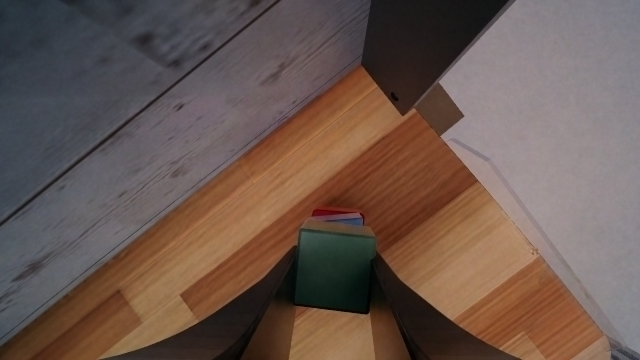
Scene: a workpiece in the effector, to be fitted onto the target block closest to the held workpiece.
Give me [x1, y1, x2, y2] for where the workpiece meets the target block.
[260, 190, 390, 320]
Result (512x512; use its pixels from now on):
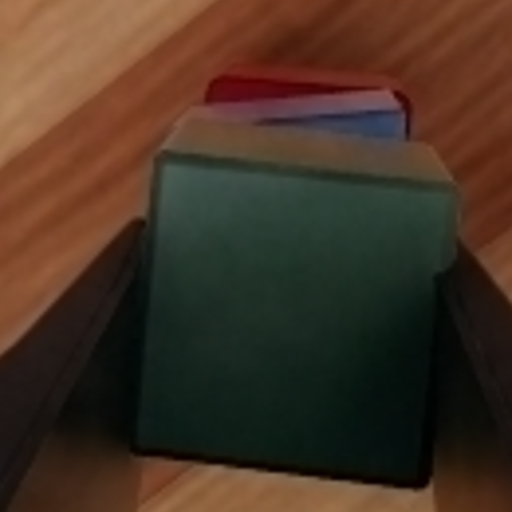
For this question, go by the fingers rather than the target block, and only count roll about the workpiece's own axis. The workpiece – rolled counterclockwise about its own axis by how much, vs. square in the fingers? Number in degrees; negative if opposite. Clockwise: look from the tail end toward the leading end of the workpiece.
-6
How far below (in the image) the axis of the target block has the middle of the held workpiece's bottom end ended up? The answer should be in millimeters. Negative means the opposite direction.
+0.1
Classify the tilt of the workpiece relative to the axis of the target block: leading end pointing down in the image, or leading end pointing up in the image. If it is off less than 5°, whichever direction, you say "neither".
neither
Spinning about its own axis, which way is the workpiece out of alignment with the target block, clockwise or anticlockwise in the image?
It's out clockwise.
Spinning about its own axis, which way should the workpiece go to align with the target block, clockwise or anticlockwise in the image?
It should go anticlockwise.
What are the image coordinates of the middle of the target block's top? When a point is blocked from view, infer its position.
(294, 239)
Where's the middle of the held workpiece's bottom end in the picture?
(294, 254)
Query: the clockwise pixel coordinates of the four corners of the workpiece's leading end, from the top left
(181, 114), (434, 142), (407, 394), (155, 364)
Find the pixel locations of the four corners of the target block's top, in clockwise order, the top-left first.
(163, 126), (405, 108), (426, 353), (183, 369)
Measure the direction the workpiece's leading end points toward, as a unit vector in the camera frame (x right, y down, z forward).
[0.05, 0.00, 1.00]
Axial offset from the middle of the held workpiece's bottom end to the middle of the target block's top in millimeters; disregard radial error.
Can't tell exactly from nearly end-on: about 0 to 16 mm. A side view would help.
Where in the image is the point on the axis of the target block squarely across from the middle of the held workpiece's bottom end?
(292, 252)
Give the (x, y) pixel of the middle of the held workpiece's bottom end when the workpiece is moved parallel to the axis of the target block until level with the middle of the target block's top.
(295, 240)
